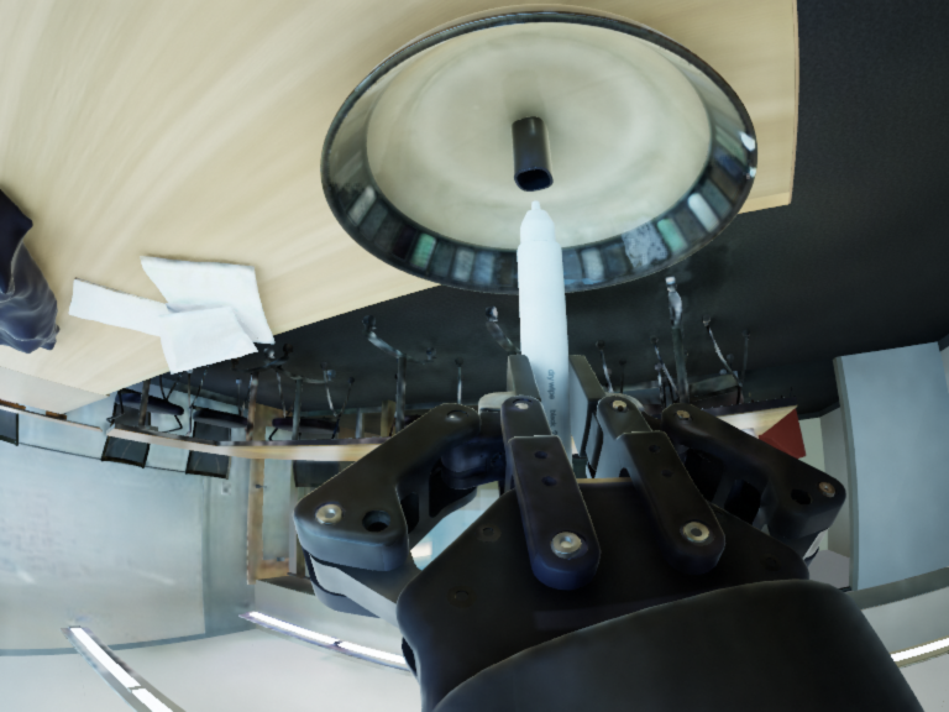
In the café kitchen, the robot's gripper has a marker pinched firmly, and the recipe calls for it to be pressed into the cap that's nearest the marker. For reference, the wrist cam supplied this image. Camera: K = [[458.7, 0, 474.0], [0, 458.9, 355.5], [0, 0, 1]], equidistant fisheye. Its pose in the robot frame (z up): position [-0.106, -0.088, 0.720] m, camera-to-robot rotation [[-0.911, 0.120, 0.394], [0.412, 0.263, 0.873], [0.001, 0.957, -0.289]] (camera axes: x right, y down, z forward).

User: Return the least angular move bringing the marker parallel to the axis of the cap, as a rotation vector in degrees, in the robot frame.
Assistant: [1, 0, 0]
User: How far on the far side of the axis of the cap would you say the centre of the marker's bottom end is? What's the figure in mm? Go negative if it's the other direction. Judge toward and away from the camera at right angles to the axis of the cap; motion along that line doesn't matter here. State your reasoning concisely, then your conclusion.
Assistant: Leading end at (535, 201), cap at (533, 179)
Gap along the axis ≈ 18.2 mm
Pushed straight in, it lands at (532, 170)
Its miss has a component of 9.2 px towards the camera
Scale that way ≈ 1.32 px/mm
Offset = 9.2 / 1.32 = 7.0 mm
=> -7.0
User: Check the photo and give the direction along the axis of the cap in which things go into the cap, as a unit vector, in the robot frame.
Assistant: [0.00, 0.00, -1.00]
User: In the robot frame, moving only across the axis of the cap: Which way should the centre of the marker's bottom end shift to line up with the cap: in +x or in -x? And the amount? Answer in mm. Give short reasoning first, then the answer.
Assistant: Move right ≈ 0.1 mm, along [-0.97, 0.26, 0.00]
Move away from the camera ≈ 7.0 mm, along [0.26, 0.97, 0.00]
x: 0.1 × -0.97 + 7.0 × 0.26 = 1.7 mm
=> 1.7 mm +x
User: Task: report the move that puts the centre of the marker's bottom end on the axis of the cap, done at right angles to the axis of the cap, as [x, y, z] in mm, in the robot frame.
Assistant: [1.7, 6.8, 0.0]
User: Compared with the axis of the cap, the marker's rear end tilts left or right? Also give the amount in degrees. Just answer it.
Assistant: 0°
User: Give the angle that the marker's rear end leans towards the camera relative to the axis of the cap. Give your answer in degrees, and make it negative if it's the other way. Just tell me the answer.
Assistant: -1
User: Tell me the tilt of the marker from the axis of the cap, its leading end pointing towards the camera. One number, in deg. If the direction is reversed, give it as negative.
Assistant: 1
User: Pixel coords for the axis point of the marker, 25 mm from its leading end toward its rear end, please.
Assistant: (539, 250)
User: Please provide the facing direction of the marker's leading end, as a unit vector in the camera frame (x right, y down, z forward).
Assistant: [0.00, -0.96, 0.28]
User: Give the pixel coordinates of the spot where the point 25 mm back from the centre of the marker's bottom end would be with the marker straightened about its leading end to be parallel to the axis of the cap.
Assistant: (539, 250)
